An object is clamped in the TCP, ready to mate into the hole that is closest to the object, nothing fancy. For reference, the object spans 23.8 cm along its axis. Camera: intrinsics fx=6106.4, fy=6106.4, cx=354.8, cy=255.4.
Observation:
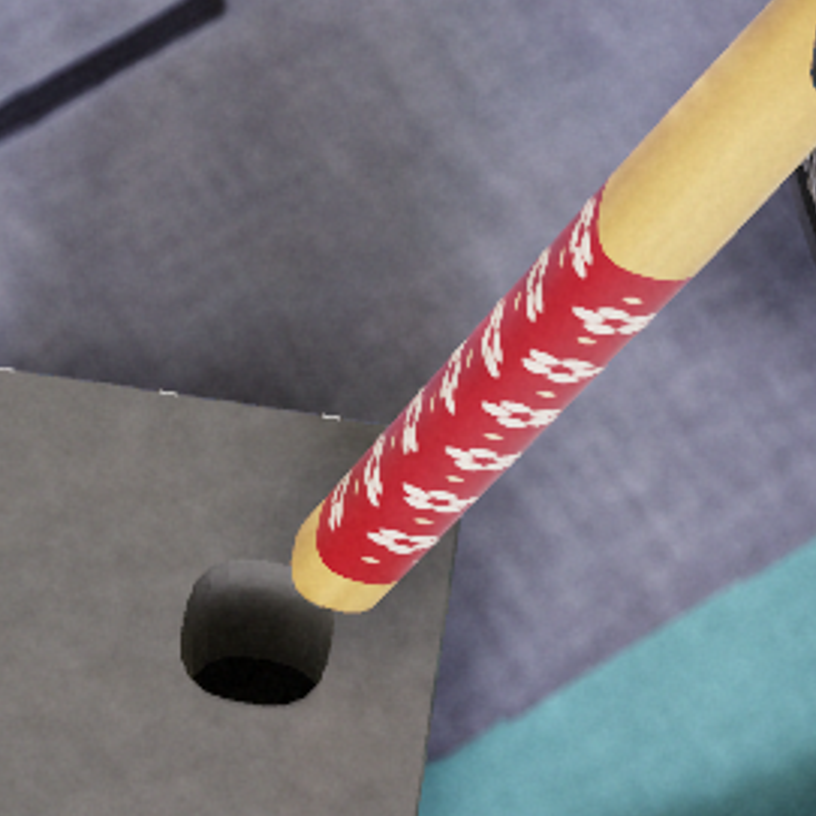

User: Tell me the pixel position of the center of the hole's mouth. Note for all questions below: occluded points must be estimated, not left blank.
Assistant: [257, 632]
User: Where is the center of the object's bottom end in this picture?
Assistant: [337, 566]
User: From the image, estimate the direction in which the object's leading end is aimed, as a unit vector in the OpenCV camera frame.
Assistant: [-0.24, 0.31, 0.92]
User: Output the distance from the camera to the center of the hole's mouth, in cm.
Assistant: 47.3 cm
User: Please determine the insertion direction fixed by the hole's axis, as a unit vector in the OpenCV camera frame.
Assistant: [-0.04, 0.36, 0.93]
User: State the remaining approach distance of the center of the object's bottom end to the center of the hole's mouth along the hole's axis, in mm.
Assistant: 9 mm
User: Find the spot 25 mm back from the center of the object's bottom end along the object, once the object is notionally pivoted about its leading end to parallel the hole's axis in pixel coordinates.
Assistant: [348, 456]
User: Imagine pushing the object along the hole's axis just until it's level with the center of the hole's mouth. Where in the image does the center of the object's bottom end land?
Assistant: [333, 602]
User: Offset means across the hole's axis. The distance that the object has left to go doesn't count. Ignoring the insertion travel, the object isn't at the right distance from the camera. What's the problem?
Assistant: It's too far from the camera.
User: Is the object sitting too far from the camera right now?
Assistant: Yes
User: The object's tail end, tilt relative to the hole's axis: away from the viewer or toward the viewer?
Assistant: Toward
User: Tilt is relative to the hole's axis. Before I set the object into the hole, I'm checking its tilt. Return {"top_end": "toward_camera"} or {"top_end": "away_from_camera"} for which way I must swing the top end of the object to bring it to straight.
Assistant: {"top_end": "away_from_camera"}
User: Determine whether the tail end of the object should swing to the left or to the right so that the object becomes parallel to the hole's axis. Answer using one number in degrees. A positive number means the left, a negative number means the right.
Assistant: 12
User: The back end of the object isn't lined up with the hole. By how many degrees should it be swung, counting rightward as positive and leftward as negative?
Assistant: -12°
